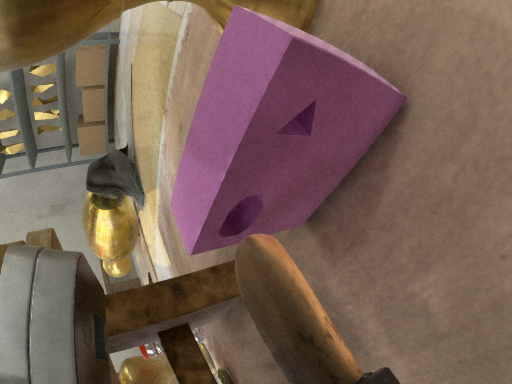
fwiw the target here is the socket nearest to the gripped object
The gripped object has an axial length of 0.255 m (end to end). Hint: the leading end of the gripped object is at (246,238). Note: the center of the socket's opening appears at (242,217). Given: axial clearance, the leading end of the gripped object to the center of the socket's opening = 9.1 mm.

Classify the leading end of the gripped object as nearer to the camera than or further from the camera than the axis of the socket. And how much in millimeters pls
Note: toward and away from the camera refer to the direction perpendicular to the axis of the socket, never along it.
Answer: 2.0 mm further
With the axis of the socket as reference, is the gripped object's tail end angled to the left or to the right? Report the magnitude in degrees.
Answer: 1° right
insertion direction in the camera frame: [-0.45, -0.76, 0.47]
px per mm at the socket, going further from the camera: 0.9
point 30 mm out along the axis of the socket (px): (274,275)
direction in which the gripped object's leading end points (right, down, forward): [-0.46, -0.75, 0.47]
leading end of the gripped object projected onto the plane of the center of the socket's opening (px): (237,222)
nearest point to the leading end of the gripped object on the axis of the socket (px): (251,234)
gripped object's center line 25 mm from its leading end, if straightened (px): (273,288)
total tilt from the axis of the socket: 1°
